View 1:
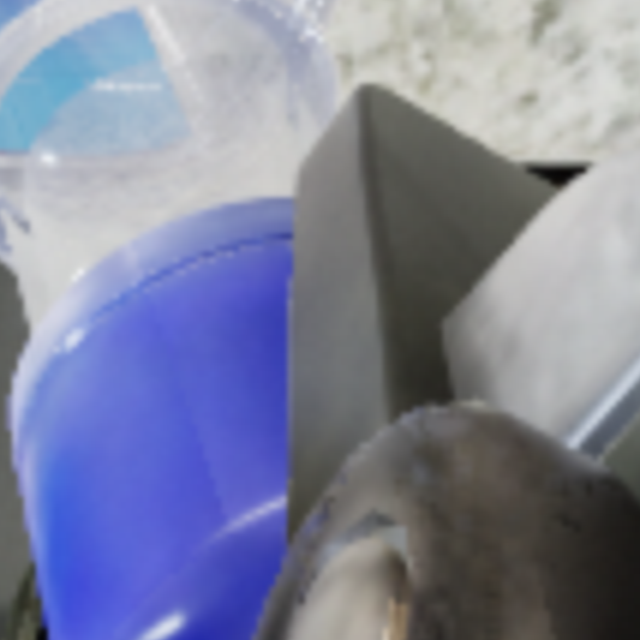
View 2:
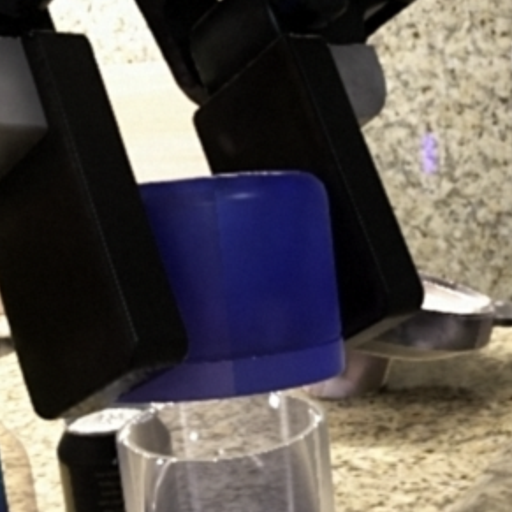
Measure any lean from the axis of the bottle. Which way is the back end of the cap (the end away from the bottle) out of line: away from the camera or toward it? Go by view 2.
Away from the camera
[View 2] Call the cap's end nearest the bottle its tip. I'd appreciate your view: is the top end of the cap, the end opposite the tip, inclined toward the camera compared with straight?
No
